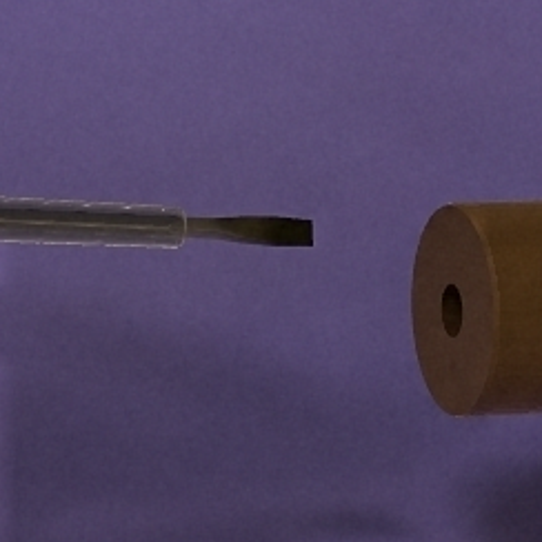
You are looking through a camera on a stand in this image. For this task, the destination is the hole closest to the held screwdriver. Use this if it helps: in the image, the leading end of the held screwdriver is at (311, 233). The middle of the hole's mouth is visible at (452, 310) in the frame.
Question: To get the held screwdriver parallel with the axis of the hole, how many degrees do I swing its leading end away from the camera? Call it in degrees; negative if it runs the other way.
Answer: 2
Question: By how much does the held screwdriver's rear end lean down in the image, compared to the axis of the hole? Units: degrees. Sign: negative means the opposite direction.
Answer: -4
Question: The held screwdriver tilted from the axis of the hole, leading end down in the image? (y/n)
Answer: Yes
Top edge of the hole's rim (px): (450, 283)
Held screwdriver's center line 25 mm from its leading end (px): (82, 222)
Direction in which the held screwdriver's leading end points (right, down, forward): [0.92, 0.03, 0.38]
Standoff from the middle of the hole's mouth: 15.4 mm
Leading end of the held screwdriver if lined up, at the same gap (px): (316, 316)
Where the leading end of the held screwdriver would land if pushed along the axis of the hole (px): (447, 228)
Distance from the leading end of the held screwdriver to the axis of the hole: 8.7 mm
